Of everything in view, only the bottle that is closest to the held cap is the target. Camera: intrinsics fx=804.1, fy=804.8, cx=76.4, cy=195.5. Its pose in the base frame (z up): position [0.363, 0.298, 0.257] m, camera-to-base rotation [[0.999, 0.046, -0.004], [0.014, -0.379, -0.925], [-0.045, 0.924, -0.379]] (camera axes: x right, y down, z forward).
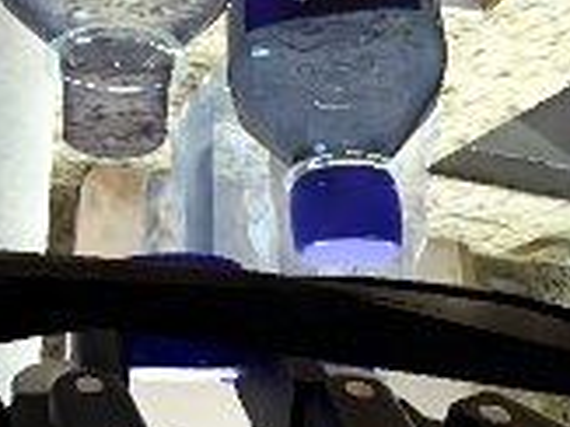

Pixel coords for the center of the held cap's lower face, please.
(173, 267)
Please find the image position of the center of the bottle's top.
(114, 137)
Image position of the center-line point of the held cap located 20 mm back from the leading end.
(175, 365)
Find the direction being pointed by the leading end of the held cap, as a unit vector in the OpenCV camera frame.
[0.02, -0.96, 0.29]
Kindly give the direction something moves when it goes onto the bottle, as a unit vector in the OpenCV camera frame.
[0.04, -0.92, 0.38]
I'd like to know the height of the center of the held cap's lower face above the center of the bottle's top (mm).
29 mm
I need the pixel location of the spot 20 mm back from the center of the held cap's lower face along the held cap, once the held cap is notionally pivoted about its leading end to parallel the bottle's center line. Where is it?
(173, 364)
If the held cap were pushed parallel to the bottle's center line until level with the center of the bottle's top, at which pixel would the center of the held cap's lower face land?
(173, 141)
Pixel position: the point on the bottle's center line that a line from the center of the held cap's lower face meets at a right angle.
(110, 264)
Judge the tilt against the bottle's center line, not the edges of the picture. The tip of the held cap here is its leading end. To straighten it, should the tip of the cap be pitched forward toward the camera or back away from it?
The tip should be pitched back away from the camera.
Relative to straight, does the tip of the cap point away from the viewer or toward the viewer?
toward
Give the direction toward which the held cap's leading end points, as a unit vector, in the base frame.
[-0.03, 0.10, -0.99]
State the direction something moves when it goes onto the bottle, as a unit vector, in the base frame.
[0.00, 0.00, -1.00]
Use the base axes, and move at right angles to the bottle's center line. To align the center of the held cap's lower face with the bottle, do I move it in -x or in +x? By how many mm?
-x, 13 mm
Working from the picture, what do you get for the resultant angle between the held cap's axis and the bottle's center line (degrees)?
6°
